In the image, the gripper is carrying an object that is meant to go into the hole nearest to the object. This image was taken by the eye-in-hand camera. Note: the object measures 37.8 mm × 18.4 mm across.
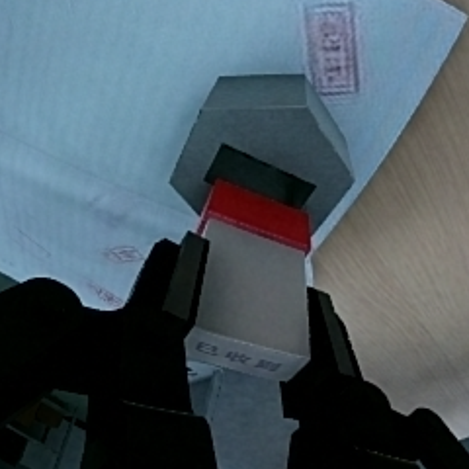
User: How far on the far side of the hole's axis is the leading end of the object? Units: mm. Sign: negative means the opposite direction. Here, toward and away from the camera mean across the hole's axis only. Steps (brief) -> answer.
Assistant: Leading end at (254, 214), hole at (259, 183)
Gap along the axis ≈ 3.2 mm
Pushed straight in, it lands at (255, 208)
Its miss has a component of 25.3 px farther from the camera
Scale that way ≈ 2.05 px/mm
Offset = 25.3 / 2.05 = 12.3 mm
Answer: 12.3
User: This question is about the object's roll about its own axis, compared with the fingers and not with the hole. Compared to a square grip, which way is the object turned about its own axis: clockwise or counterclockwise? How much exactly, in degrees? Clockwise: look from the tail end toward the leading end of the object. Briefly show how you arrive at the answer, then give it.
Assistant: Across its leading end, its midline runs from (208, 196) to (299, 230)
Square in the fingers, that would run from (211, 191) to (296, 234)
So it's rolled about 7° counterclockwise
Answer: 7° counterclockwise
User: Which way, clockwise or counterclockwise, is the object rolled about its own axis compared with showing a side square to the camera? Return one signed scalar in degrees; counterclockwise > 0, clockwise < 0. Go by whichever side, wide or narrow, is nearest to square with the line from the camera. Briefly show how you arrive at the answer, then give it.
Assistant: Across its leading end, its midline runs from (208, 196) to (299, 230)
Square to the camera, that would run from (206, 207) to (303, 219)
So it's rolled about 17° clockwise
Answer: -17
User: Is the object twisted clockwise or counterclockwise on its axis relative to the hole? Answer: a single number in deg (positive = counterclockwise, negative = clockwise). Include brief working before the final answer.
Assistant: Across its leading end, its midline runs from (208, 196) to (299, 230)
Matched to the hole, that would run from (209, 194) to (297, 232)
So it's rolled about 3° counterclockwise
Answer: 3
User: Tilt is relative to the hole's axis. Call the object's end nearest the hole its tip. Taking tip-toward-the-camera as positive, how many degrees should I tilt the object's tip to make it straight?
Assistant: 5 degrees
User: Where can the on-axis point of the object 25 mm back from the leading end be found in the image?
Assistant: (249, 257)
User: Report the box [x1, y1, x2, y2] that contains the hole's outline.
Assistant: [202, 142, 317, 220]
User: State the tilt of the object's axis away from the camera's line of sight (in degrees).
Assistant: 36
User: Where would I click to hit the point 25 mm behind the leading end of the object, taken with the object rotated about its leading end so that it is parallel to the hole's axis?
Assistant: (247, 261)
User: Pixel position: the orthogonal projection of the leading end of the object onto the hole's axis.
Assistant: (258, 189)
